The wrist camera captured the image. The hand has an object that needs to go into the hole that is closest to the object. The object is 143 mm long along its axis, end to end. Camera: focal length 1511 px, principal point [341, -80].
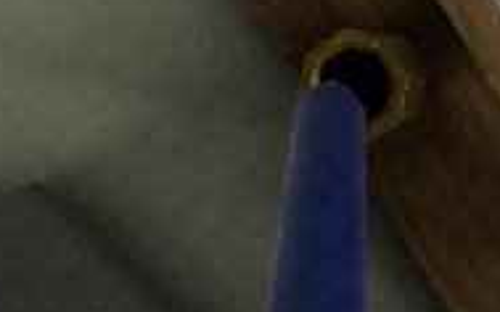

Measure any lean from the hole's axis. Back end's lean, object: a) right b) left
a

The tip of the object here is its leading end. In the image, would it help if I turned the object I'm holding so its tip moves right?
Yes

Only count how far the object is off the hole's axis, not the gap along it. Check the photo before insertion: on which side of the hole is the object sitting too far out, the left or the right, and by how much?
The left, 3.4 mm

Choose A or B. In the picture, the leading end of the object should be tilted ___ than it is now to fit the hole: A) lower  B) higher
A

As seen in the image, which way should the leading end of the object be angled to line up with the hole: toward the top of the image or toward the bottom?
bottom

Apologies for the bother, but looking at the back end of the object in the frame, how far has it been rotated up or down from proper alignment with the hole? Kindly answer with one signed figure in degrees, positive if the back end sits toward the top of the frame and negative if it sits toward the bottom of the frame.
-14°
